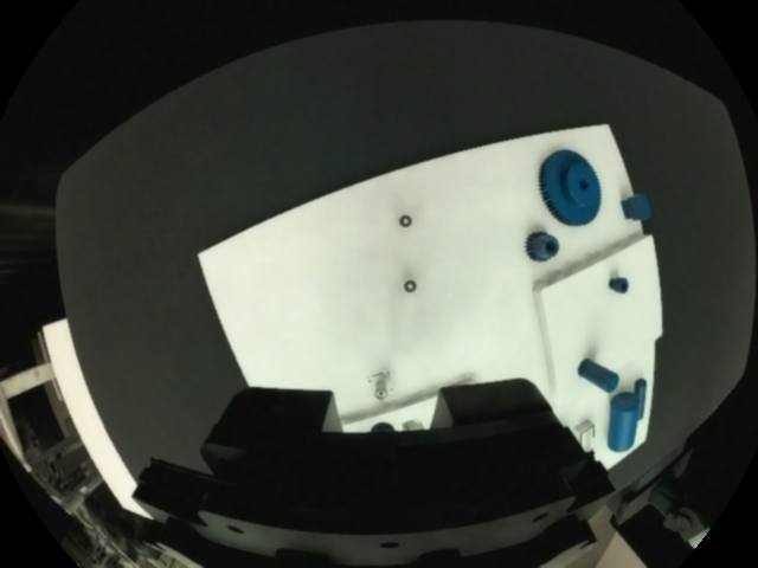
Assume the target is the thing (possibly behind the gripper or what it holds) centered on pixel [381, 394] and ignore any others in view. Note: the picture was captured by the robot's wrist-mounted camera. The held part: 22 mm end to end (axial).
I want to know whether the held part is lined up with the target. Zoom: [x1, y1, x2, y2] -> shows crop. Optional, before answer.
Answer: [330, 350, 450, 470]
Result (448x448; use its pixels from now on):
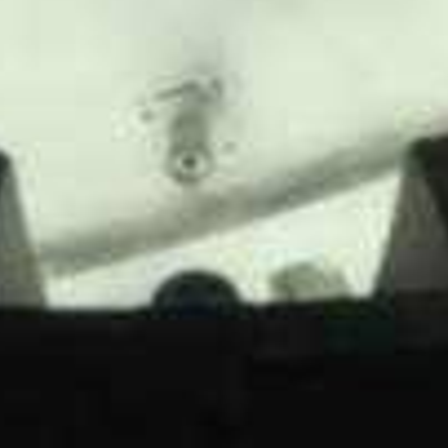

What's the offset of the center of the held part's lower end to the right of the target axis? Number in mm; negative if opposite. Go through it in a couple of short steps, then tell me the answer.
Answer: Leading end at [196, 303], target at [189, 166]
Gap along the axis ≈ 35.0 mm
Pushed straight on, it lands at [192, 197]
Its miss has a component of 1.7 px right
Scale that way ≈ 5.48 px/mm
Offset = 1.7 / 5.48 = 0.3 mm
So: 0.3

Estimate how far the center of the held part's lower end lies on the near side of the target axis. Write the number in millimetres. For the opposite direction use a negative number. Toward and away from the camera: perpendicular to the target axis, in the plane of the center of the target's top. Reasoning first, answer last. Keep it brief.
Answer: Leading end at [196, 303], target at [189, 166]
Gap along the axis ≈ 35.0 mm
Pushed straight on, it lands at [192, 197]
Its miss has a component of 30.8 px to the far side
Scale that way ≈ 4.68 px/mm
Offset = 30.8 / 4.68 = 6.6 mm
So: -6.6

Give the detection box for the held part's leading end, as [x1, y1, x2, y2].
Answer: [150, 267, 241, 337]

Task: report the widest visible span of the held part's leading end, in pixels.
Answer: 92

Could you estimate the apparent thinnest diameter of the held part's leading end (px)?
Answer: 69

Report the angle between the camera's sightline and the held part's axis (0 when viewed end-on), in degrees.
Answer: 38
